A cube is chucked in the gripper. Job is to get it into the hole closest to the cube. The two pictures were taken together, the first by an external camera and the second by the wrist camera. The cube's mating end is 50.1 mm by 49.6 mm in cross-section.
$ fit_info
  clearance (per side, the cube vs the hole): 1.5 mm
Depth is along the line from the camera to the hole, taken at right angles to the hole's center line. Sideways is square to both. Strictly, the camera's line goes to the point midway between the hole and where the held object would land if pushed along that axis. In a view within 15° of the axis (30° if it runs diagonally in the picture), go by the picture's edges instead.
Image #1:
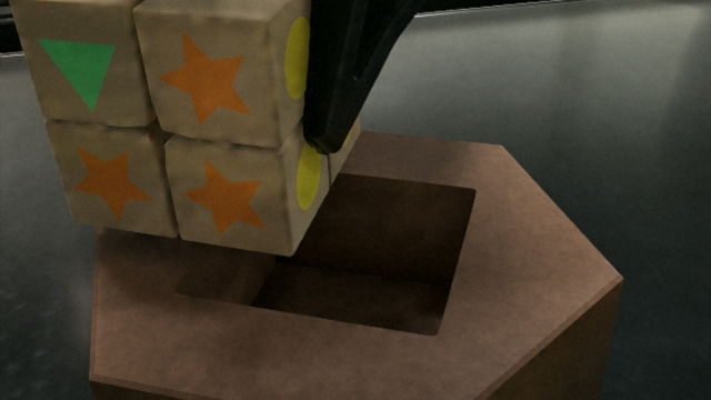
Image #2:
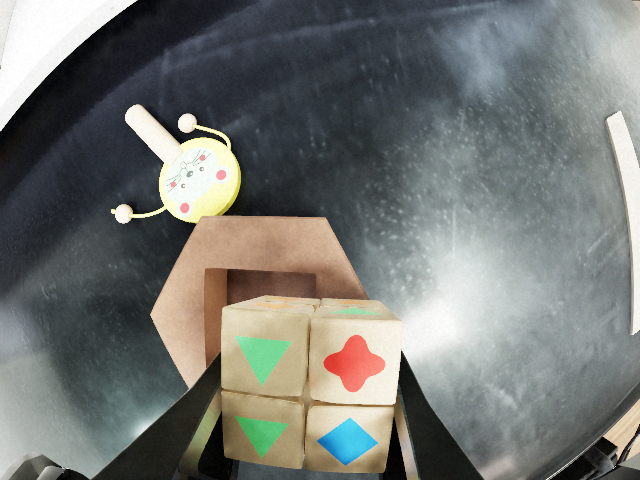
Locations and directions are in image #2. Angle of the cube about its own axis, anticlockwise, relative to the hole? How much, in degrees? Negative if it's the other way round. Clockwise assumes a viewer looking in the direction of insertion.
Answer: -1
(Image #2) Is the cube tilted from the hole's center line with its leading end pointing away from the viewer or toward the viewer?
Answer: away
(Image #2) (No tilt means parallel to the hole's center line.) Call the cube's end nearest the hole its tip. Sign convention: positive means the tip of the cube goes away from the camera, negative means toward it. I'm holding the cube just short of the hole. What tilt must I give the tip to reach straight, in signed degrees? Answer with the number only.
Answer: -2
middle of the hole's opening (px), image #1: [338, 236]
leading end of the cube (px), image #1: [227, 179]
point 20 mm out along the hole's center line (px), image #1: [335, 153]
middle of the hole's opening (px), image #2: [256, 328]
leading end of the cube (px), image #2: [318, 354]
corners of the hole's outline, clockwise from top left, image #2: [204, 267], [316, 272], [313, 386], [206, 374]
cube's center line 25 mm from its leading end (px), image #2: [313, 373]
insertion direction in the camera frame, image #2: [0.07, 0.05, 1.00]
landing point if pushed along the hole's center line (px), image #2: [319, 350]
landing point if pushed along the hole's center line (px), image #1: [230, 200]
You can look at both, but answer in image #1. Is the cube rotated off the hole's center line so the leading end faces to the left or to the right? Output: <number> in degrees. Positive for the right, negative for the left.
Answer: 1
